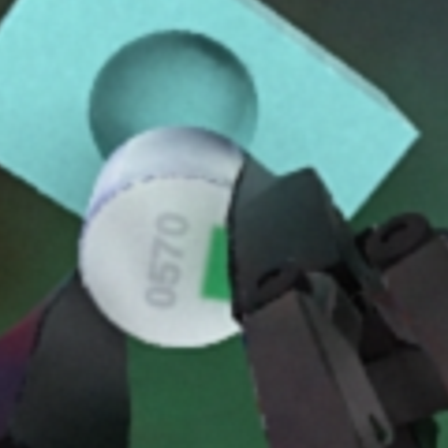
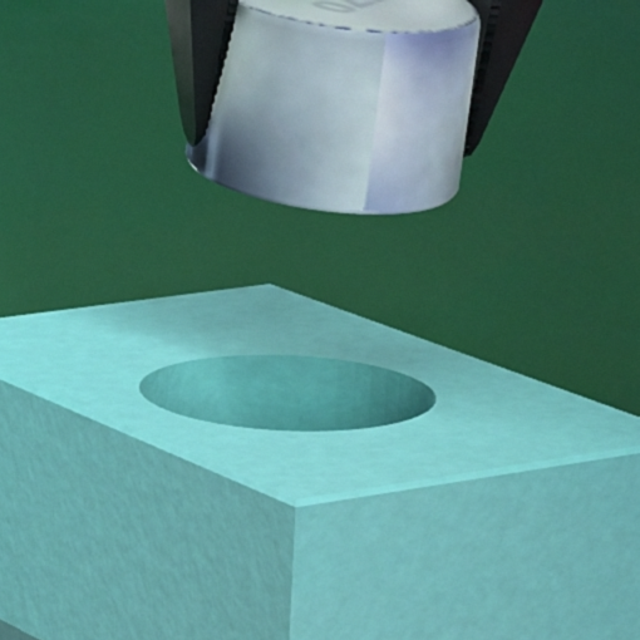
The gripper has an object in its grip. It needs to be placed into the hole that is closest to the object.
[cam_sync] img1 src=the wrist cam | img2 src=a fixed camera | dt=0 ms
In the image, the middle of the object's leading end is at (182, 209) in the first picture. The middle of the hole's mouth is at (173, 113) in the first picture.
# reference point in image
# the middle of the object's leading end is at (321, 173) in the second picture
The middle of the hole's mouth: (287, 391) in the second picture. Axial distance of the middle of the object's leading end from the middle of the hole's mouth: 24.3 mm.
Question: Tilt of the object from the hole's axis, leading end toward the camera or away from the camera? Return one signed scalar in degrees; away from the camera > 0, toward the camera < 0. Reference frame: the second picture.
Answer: 4
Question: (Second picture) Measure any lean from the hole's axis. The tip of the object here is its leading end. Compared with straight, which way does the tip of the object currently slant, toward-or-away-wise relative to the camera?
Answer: Away from the camera
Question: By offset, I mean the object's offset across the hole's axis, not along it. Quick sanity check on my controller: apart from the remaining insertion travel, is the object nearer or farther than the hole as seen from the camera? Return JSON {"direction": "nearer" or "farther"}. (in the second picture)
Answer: {"direction": "farther"}
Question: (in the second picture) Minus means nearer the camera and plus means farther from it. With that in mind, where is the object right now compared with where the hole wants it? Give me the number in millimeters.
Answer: +9.0 mm
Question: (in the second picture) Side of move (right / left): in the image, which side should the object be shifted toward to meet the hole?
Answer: Left
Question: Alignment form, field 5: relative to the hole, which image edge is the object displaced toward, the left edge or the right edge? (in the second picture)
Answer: Right edge
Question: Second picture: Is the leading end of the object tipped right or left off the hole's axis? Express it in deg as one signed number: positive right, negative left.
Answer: -5
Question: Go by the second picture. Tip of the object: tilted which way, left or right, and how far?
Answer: 5° to the left
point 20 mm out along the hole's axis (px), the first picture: (180, 151)
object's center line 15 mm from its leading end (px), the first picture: (178, 247)
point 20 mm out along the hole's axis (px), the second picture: (295, 224)
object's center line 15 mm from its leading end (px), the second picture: (339, 49)
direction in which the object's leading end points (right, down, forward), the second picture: [-0.10, 0.93, 0.36]
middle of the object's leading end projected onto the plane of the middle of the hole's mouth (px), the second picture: (311, 373)
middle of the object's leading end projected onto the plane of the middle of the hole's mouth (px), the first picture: (174, 156)
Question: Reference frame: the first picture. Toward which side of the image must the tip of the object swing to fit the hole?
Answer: Left
